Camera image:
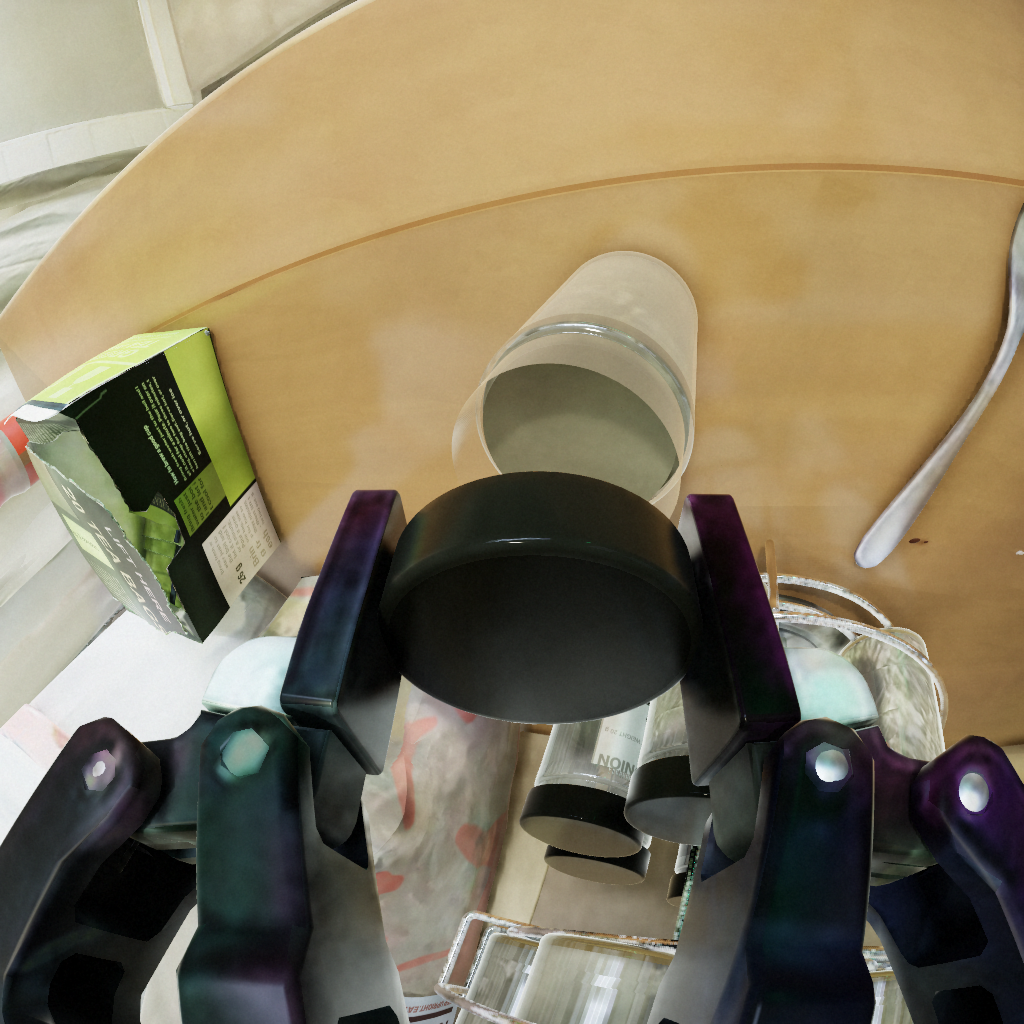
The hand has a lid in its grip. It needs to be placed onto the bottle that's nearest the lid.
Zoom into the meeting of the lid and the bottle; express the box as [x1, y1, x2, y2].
[190, 140, 770, 720]
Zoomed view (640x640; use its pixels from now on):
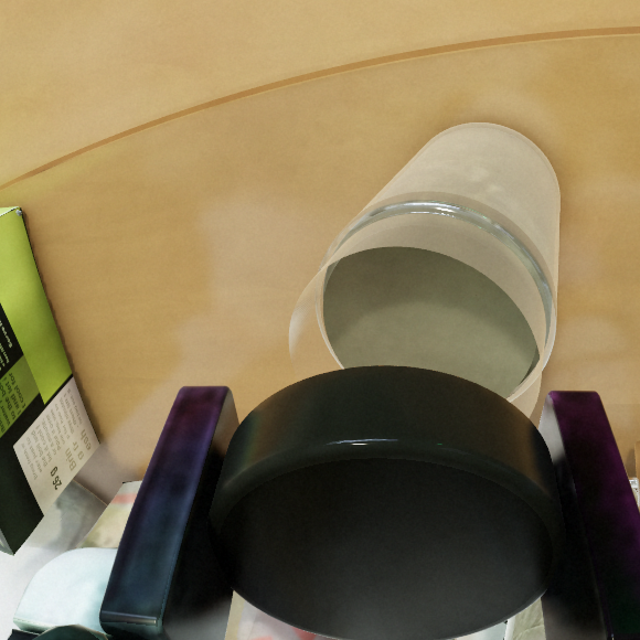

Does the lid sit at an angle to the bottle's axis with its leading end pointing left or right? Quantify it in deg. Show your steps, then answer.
Leading end at [388, 495]
10 mm back along its center line: [385, 556]
If it were straight, that would be at [366, 550]
The difference has a component of 19.6 px right
At about 7.94 px/mm, that's 19.6 / 7.94 = 2.5 mm
Its rear end leans asin(2.5 / 10) = 14° that way, so its leading end points left
So: left, 14°

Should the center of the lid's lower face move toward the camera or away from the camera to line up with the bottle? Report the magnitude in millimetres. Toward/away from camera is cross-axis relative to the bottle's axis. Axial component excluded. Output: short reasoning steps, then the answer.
Leading end at [388, 495], bottle at [426, 329]
Gap along the axis ≈ 30.1 mm
Pushed straight on, it lands at [434, 372]
Its miss has a component of 37.0 px away from the camera
Scale that way ≈ 4.81 px/mm
Offset = 37.0 / 4.81 = 7.7 mm
So: toward, 7.7 mm

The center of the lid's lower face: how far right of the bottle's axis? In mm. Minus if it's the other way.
4.0
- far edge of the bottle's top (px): [396, 408]
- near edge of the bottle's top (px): [462, 233]
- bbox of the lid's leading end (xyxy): [224, 363, 552, 580]
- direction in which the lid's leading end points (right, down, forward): [0.07, -0.67, 0.74]
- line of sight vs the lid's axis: 51°
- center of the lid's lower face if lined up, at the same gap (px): [375, 447]
